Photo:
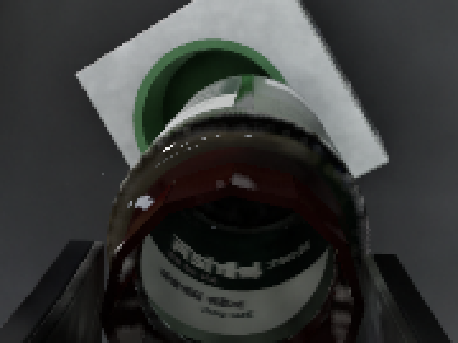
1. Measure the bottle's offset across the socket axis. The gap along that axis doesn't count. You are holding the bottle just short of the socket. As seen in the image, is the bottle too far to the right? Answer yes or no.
Yes

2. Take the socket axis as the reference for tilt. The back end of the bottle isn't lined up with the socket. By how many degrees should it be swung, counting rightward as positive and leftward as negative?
-10°

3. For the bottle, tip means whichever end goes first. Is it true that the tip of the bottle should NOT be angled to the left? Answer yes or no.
yes

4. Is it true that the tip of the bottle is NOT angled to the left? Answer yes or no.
no

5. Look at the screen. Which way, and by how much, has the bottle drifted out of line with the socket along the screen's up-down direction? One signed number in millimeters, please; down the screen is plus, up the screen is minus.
+9.3 mm
